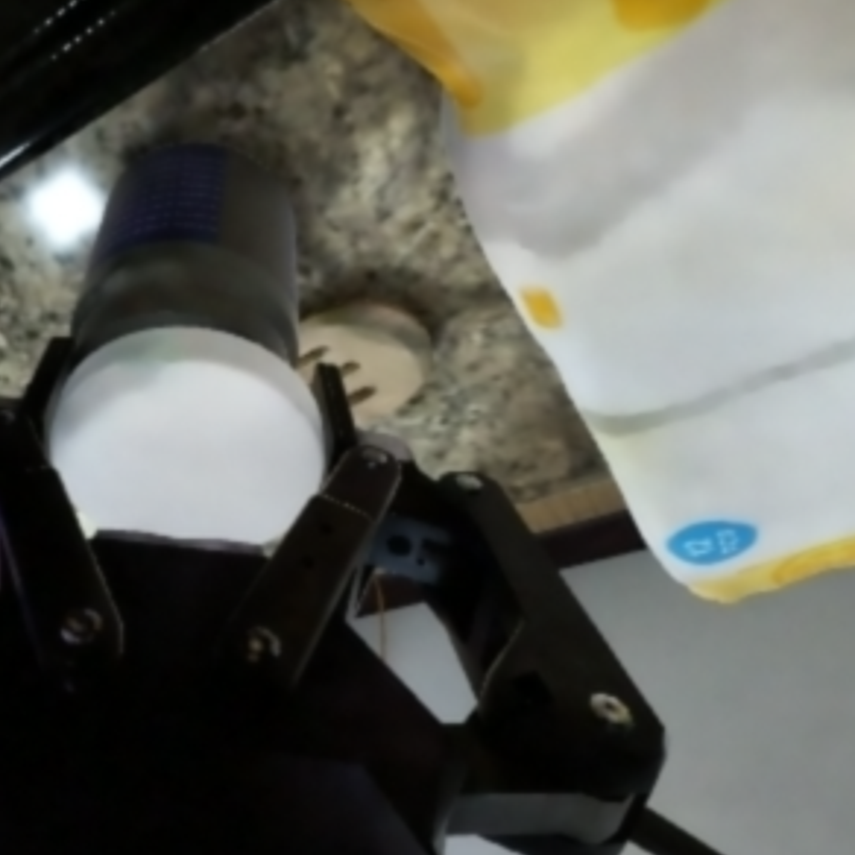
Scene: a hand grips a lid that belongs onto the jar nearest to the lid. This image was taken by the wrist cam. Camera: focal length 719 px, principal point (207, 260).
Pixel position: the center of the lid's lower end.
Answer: (189, 433)
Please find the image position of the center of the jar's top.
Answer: (177, 396)
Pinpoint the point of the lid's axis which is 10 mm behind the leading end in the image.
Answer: (185, 464)
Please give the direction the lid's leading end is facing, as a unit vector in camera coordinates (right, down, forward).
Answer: [0.06, -0.51, 0.86]
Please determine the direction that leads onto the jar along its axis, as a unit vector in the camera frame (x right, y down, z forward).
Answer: [0.08, -0.61, 0.79]
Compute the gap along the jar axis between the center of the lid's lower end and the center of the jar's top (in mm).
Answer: 11
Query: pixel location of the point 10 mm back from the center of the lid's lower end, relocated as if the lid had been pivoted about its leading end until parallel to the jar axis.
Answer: (184, 467)
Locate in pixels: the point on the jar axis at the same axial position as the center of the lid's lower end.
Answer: (172, 431)
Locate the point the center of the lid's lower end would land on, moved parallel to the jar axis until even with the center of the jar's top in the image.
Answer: (193, 398)
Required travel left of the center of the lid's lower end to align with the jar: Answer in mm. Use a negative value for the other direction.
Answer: 4
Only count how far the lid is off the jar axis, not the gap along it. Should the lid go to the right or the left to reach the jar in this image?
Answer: The left
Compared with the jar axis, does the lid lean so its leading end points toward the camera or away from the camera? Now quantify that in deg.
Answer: 7° away
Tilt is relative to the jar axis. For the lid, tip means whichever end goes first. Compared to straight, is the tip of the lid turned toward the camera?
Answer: No
